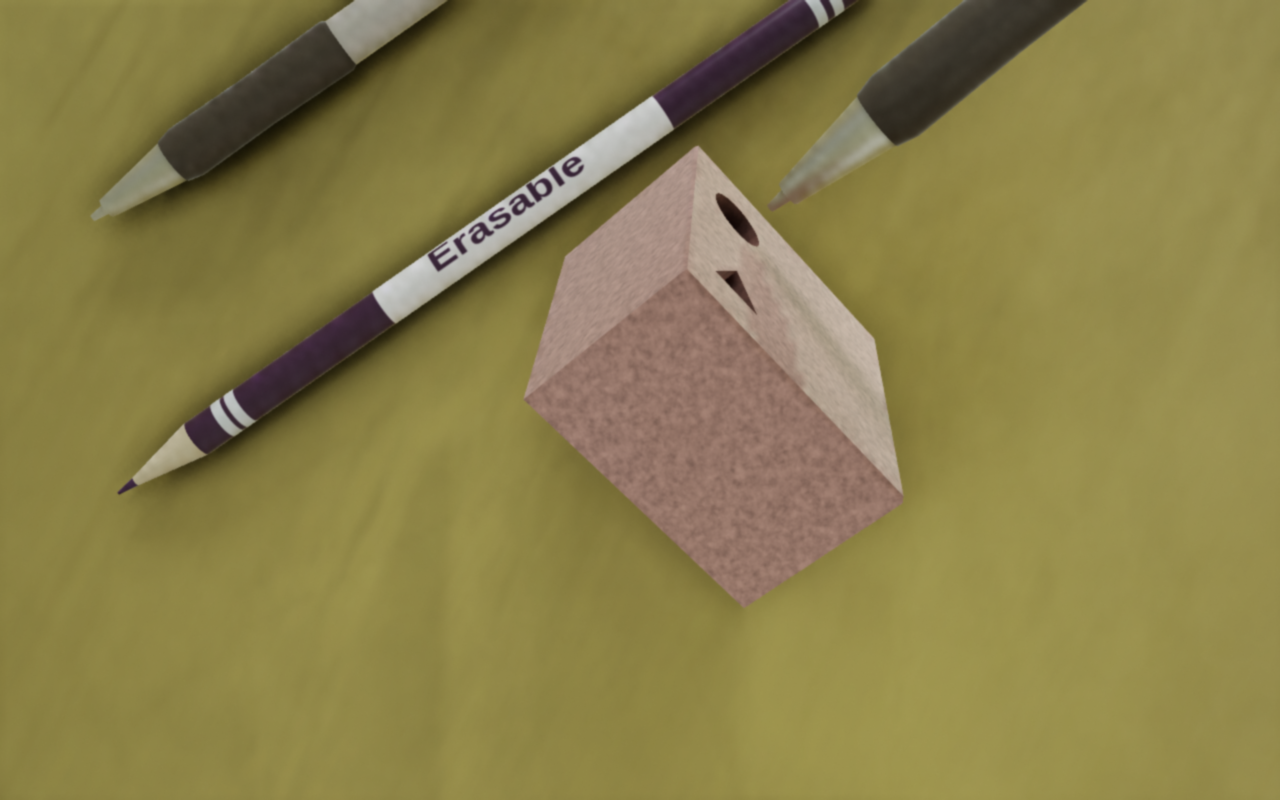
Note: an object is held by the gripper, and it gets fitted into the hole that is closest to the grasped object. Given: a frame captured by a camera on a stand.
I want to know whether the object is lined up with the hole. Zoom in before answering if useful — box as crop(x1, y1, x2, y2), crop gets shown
crop(700, 20, 980, 300)
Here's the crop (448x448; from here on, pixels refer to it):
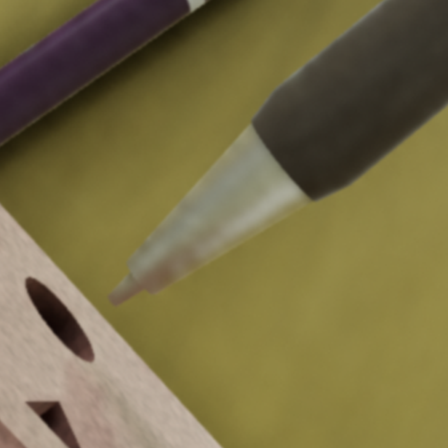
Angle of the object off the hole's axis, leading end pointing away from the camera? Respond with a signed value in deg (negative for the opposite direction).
0
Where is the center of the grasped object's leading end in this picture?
(111,301)
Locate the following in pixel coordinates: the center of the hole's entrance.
(60,319)
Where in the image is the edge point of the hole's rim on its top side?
(26,277)
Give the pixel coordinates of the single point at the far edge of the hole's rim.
(70,311)
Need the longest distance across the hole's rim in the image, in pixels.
106 px
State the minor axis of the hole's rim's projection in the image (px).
26 px
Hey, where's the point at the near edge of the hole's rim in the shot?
(49,327)
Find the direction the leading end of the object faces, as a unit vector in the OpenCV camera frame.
[-0.73, 0.58, 0.37]
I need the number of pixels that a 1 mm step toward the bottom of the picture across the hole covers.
11.5
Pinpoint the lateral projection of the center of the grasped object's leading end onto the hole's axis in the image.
(102,285)
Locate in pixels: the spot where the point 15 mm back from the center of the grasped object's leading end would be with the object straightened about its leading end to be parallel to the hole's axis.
(250,190)
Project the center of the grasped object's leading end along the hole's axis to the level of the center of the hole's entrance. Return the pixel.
(69,335)
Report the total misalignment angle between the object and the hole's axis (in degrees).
1°
